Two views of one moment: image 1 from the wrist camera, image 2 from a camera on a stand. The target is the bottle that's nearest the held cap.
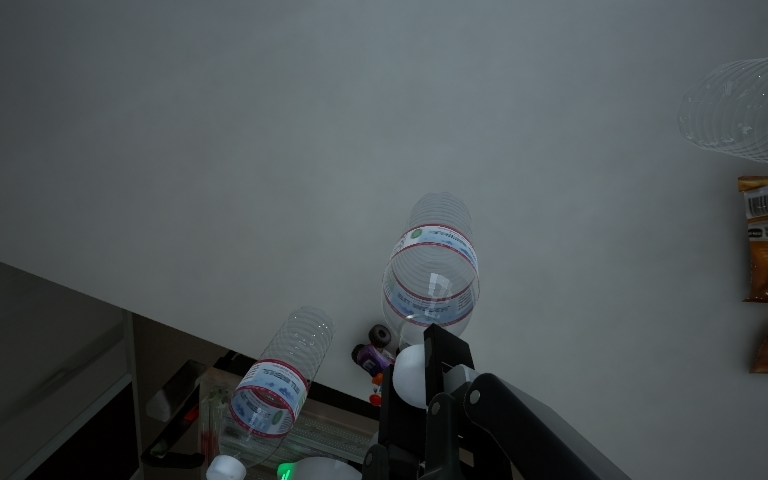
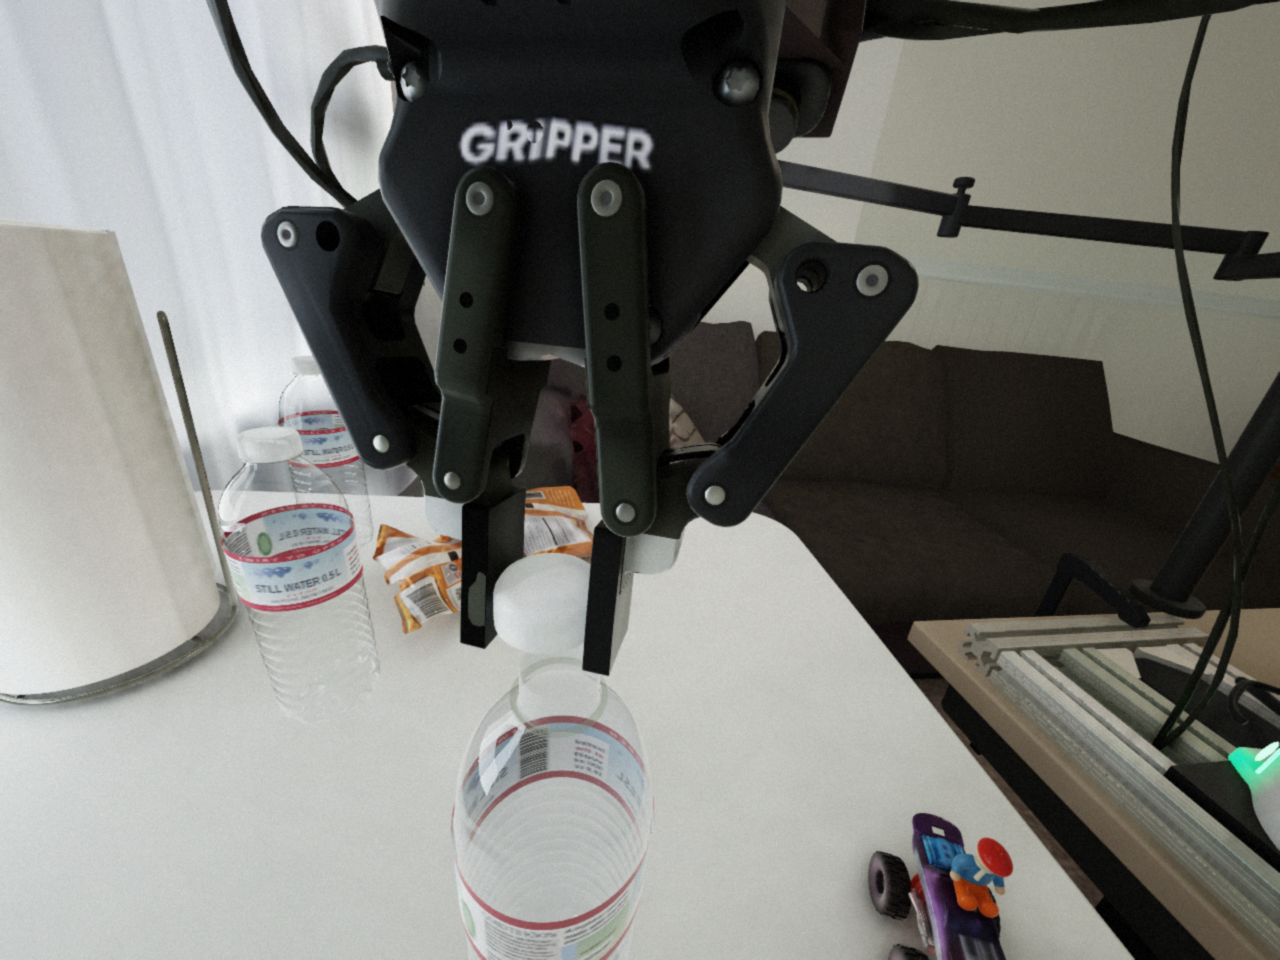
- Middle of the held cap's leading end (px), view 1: [425, 368]
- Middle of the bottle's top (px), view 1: [420, 348]
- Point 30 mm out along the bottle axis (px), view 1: [414, 397]
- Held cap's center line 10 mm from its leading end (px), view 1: [423, 384]
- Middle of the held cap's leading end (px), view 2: [549, 615]
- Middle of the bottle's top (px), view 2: [560, 665]
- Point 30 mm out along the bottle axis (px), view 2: [564, 575]
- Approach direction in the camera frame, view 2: [-0.10, 0.91, 0.40]
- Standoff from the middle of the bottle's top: 15.2 mm
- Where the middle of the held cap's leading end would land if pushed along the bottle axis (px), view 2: [548, 659]
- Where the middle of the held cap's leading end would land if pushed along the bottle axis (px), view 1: [427, 345]
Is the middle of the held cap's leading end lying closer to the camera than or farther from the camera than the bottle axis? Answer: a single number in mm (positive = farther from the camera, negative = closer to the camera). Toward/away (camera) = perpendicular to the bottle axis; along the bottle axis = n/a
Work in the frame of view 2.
2.7
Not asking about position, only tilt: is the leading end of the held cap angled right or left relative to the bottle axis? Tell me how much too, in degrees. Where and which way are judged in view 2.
1 deg right
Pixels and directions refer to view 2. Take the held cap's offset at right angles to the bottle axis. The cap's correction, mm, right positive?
3.6 mm
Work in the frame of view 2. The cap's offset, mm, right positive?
-3.6 mm
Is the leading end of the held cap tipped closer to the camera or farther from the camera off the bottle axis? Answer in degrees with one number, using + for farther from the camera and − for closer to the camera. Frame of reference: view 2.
1
